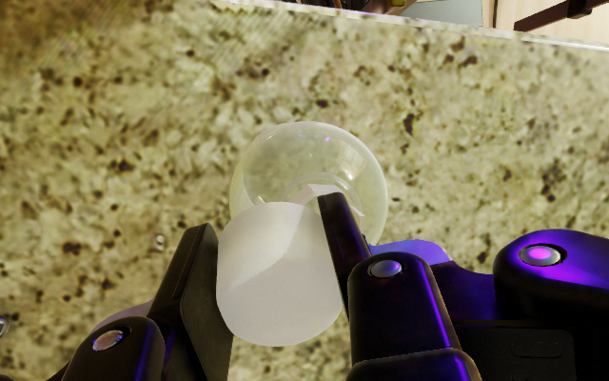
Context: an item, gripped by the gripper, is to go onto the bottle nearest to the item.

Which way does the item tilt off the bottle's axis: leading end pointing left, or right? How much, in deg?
left, 1°
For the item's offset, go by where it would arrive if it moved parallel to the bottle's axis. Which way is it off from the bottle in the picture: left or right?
Left
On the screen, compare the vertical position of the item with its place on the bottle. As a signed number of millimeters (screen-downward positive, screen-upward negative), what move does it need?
-0.9 mm
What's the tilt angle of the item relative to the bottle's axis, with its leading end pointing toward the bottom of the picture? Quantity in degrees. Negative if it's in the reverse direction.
-26
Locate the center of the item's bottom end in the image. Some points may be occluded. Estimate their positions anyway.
(276, 247)
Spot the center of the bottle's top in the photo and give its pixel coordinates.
(326, 229)
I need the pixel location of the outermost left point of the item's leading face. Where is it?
(218, 250)
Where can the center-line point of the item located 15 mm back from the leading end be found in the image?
(280, 294)
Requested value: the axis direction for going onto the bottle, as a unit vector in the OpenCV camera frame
[-0.10, -0.14, 0.99]
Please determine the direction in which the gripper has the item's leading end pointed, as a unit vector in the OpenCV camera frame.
[-0.10, -0.56, 0.82]
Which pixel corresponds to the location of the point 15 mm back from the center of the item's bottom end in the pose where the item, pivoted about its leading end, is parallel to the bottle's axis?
(279, 266)
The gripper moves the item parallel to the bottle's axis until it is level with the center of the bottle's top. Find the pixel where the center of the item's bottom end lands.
(274, 234)
